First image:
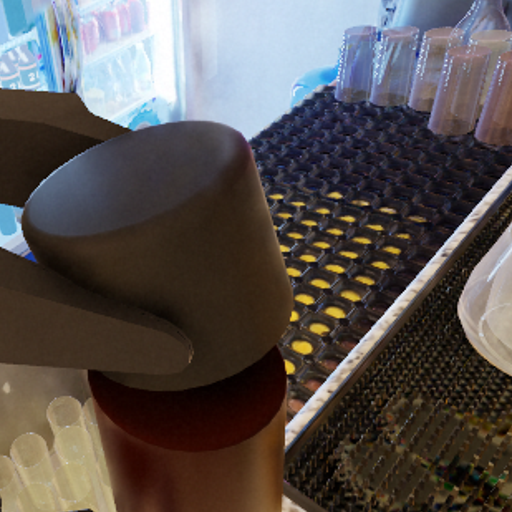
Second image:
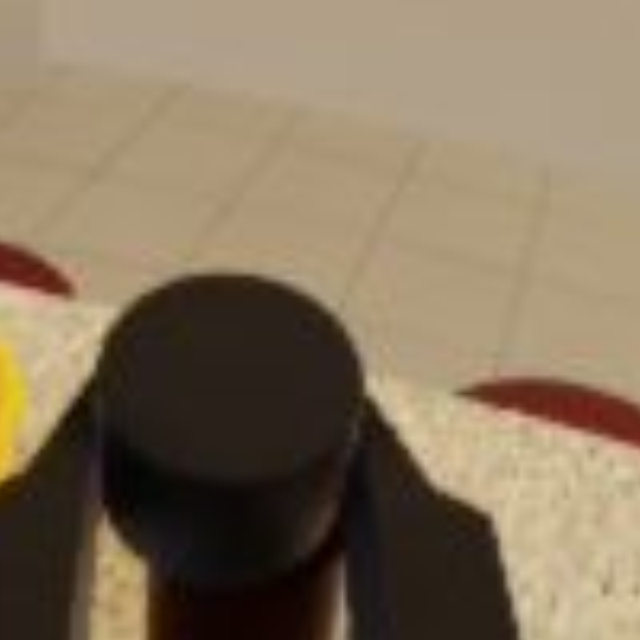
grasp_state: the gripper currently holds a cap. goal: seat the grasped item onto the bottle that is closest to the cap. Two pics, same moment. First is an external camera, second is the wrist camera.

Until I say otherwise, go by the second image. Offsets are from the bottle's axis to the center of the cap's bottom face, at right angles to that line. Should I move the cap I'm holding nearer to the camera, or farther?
I should move it farther.
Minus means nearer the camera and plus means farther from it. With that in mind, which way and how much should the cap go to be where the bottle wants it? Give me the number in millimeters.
+2 mm
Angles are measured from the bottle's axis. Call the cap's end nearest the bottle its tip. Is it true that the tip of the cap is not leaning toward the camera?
Yes
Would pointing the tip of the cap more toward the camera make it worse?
No
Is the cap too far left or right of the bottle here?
left
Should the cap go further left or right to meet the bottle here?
right
